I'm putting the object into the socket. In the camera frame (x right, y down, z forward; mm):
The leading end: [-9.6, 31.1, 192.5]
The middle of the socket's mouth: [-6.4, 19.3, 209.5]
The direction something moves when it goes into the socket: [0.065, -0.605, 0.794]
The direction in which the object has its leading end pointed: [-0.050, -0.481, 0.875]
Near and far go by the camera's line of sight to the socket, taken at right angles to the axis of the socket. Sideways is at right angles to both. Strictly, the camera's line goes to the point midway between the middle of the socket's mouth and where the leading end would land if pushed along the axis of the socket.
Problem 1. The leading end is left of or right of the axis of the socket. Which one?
Left
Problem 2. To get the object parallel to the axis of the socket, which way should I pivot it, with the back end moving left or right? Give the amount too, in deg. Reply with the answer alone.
Left, 5°
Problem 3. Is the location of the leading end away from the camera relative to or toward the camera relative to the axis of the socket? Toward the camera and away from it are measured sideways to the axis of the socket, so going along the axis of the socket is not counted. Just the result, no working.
Toward
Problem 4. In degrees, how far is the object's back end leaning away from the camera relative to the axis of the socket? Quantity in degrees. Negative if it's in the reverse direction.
-9
